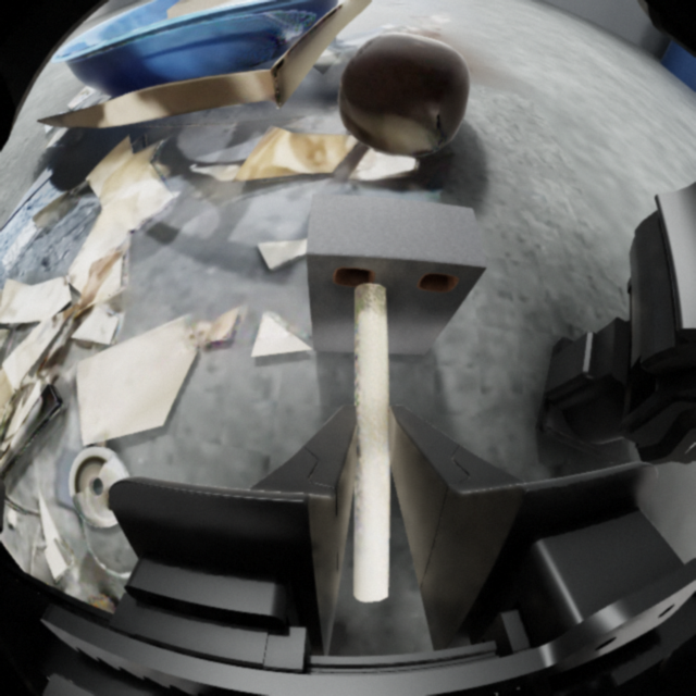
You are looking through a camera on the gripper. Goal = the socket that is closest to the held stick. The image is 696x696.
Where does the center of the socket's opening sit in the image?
x=353, y=277
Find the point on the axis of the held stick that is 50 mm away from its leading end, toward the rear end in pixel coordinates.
x=371, y=426
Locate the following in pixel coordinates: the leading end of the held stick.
x=369, y=287
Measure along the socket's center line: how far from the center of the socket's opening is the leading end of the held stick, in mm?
3.2 mm
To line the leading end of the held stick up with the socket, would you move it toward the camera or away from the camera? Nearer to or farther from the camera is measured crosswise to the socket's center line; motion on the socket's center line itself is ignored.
Toward
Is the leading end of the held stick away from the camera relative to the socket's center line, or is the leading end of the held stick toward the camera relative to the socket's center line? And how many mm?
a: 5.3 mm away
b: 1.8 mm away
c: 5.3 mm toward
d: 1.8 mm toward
b
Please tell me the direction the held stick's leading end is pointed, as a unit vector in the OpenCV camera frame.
[0.00, -0.96, 0.28]
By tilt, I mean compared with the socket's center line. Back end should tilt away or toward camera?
toward
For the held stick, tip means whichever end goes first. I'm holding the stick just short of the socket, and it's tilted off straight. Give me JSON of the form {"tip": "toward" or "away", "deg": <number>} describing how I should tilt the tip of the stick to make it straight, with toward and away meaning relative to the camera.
{"tip": "away", "deg": 6}
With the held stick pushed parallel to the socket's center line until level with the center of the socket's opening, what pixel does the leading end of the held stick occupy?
x=369, y=280
